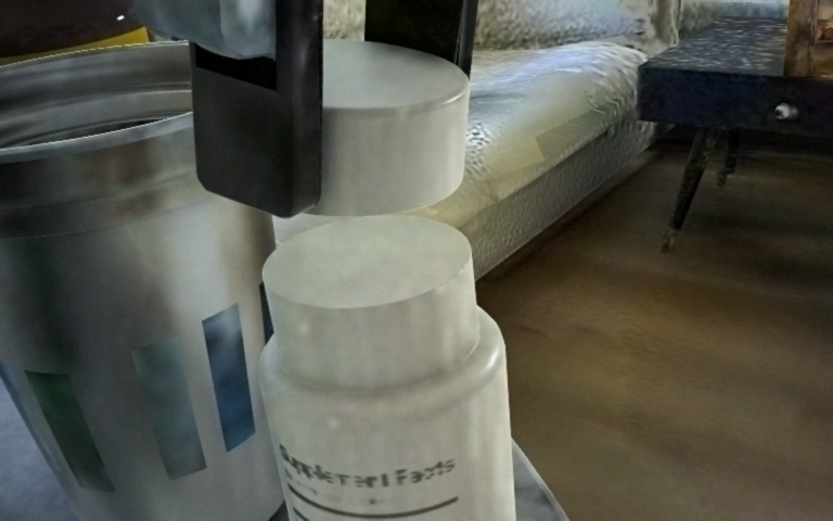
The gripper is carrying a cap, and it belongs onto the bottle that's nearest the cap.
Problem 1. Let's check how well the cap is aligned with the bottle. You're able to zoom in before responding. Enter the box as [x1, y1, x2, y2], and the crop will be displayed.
[110, 0, 570, 460]
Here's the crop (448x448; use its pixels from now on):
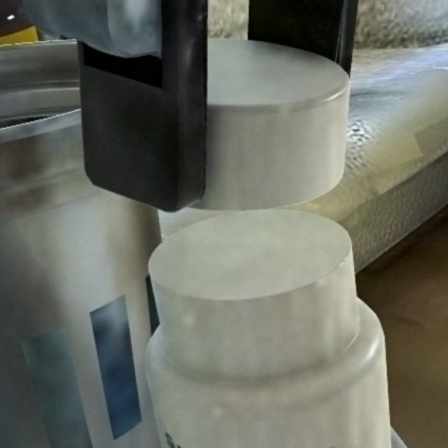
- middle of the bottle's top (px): [249, 249]
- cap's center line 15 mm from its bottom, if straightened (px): [214, 86]
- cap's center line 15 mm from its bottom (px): [226, 86]
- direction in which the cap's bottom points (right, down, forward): [-0.06, 0.88, 0.47]

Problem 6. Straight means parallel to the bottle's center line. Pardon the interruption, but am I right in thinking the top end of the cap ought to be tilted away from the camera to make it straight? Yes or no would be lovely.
Yes
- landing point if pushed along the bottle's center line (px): [237, 249]

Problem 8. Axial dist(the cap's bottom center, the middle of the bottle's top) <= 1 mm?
no
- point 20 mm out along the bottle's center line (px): [237, 156]
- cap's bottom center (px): [224, 162]
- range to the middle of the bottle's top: 17.0 cm
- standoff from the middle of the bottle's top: 19 mm

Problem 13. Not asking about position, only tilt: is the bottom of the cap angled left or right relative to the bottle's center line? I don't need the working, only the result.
left

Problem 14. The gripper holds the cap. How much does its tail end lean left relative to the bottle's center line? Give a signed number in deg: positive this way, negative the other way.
-9
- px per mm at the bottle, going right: 4.9
